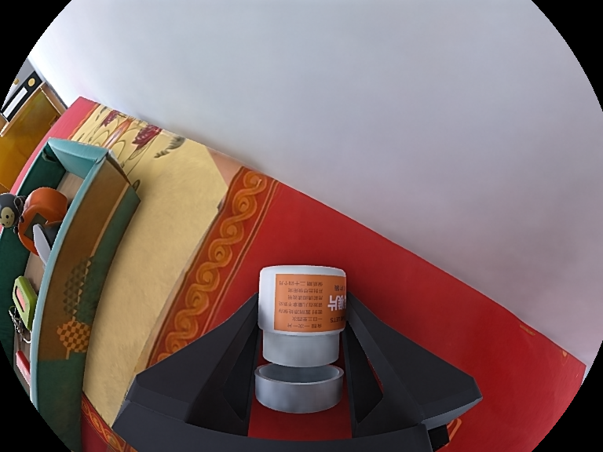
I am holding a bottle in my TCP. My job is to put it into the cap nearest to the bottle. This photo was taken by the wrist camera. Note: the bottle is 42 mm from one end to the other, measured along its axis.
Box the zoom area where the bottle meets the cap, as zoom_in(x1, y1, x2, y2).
zoom_in(170, 262, 360, 452)
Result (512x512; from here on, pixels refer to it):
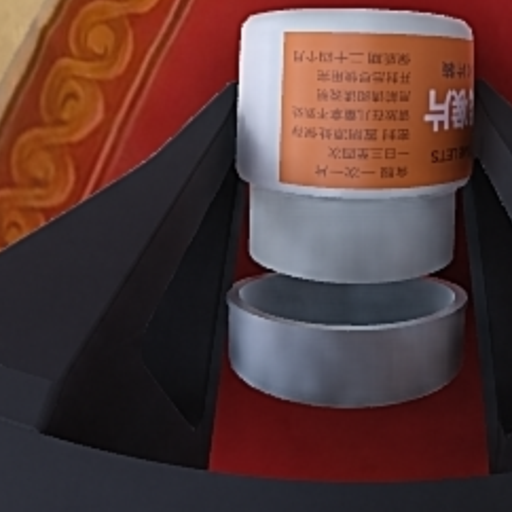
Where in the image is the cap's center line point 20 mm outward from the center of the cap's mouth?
(348, 187)
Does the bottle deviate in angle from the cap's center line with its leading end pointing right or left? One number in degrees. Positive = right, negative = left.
-0.6
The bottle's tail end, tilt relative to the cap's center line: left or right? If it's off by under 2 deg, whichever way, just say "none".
none
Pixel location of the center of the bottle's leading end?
(351, 252)
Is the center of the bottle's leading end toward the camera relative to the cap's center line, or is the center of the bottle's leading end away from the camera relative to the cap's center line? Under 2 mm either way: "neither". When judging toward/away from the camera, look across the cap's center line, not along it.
neither
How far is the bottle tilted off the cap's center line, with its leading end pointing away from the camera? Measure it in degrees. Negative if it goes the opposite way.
4.4
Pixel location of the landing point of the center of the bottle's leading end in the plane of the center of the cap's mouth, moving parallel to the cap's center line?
(350, 293)
